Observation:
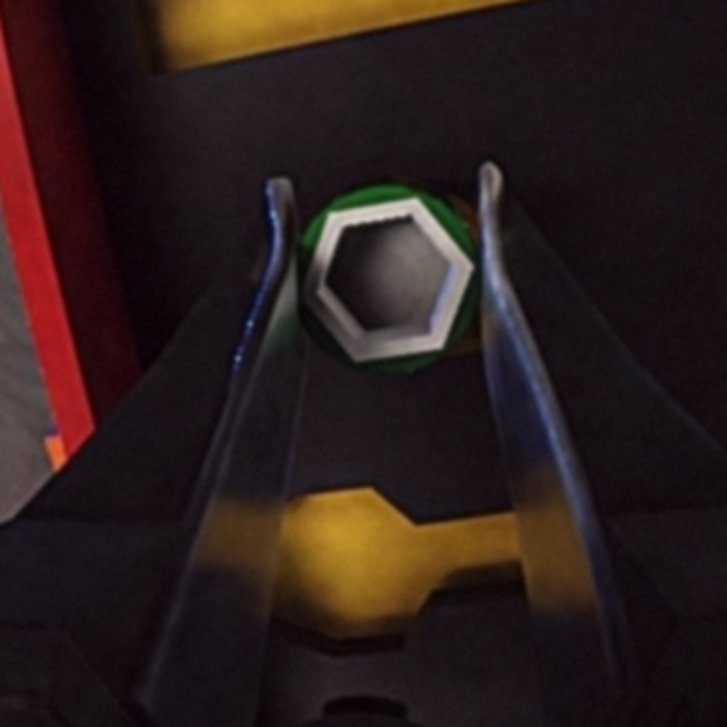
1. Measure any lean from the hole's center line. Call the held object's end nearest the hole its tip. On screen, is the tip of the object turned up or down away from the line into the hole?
down

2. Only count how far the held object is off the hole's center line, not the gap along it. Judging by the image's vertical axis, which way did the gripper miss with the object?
Up

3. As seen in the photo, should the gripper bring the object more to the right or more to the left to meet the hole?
It should bring it more to the right.

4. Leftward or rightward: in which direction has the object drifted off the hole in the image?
Leftward

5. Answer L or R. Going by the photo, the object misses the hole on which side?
L
